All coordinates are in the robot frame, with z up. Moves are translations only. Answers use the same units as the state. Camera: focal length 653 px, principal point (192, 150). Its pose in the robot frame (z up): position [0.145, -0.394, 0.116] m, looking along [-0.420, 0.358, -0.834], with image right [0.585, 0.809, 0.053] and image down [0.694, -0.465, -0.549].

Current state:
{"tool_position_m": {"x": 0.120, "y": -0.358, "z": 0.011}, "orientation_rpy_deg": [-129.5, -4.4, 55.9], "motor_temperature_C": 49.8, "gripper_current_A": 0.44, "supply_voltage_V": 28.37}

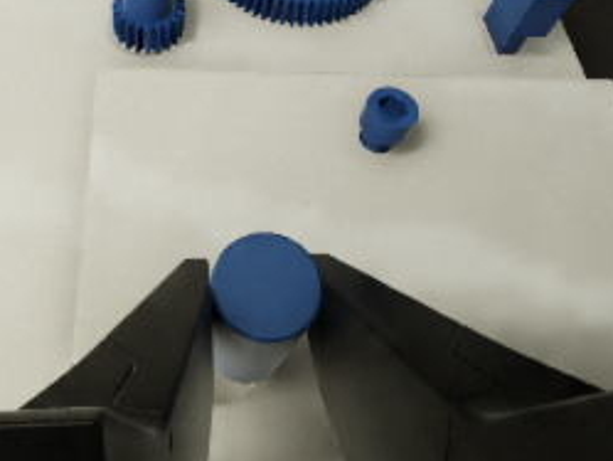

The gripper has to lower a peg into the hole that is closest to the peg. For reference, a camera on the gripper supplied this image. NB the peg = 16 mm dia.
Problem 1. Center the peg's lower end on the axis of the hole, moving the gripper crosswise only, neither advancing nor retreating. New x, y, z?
{"x": 0.119, "y": -0.364, "z": 0.011}

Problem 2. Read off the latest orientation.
[-129.5, -4.4, 55.9]
